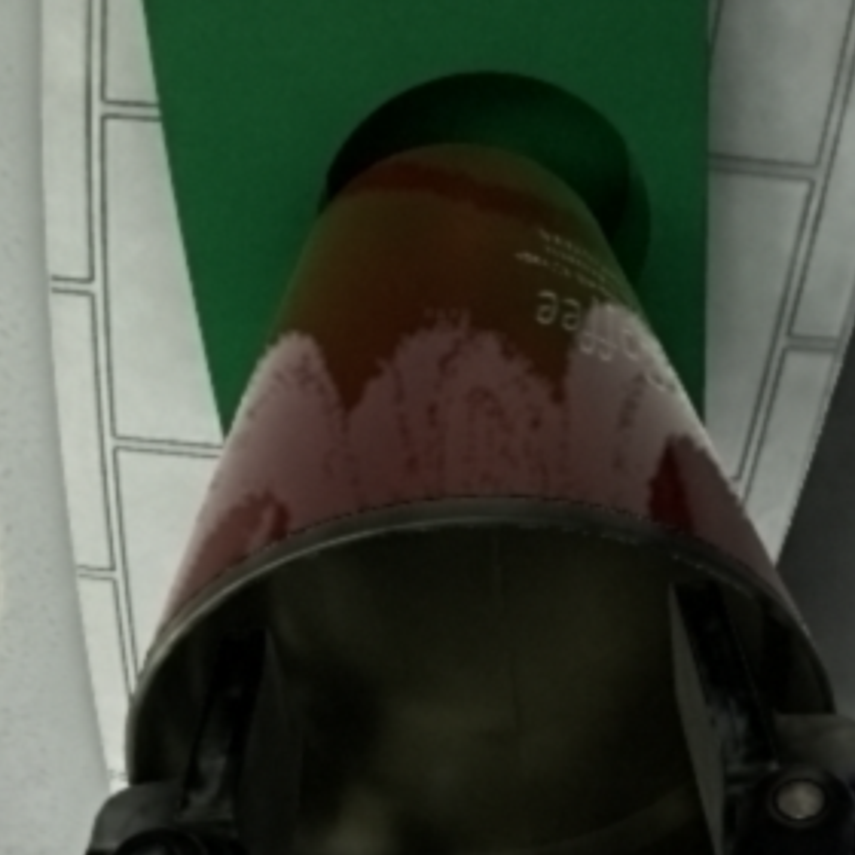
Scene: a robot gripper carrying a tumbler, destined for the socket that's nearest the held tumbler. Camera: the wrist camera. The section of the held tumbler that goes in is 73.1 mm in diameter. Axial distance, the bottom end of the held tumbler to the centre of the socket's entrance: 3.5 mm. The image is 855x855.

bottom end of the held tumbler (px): [455, 289]
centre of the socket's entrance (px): [484, 233]
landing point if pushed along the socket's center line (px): [455, 282]
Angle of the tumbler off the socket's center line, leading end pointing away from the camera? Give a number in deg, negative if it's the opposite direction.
1
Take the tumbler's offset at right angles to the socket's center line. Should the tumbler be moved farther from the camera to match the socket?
No
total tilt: 1 degree
